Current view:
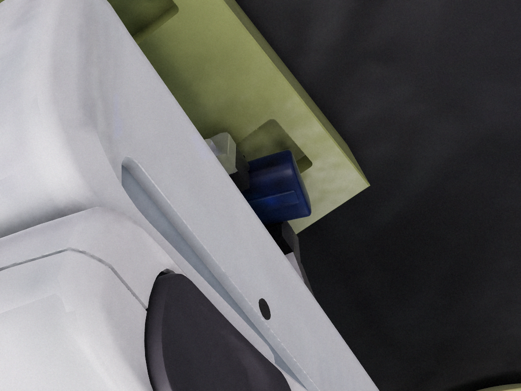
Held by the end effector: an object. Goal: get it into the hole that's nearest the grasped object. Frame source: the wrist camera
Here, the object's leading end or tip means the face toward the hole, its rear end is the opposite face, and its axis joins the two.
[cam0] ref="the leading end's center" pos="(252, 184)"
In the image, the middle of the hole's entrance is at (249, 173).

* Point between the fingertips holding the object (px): (244, 192)
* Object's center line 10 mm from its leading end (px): (251, 200)
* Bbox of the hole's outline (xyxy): [182, 116, 314, 223]
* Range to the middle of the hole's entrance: 22.6 cm
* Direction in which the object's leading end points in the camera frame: [0.03, -0.60, 0.80]
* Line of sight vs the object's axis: 35.9°
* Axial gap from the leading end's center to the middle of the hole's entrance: 6.9 mm
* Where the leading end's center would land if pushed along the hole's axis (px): (248, 173)

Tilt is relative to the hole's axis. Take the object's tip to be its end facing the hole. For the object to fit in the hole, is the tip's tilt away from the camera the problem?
Yes

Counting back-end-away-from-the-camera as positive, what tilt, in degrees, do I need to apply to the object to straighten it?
5.1 degrees

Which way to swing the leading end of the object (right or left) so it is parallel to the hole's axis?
Left

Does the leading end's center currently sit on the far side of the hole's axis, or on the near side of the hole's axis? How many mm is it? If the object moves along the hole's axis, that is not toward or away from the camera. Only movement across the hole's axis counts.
Far side, 0.1 mm

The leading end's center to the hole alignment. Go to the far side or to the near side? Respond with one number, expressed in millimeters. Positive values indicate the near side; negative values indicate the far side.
+0.1

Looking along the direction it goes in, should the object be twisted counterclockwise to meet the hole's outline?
Yes.

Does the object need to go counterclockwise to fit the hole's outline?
Yes

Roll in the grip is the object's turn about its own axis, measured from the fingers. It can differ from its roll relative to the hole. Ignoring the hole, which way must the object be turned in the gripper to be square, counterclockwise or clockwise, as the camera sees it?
It must be turned counterclockwise in the gripper.

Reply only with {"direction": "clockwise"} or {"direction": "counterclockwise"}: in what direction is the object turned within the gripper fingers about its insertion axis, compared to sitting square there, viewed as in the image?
{"direction": "clockwise"}
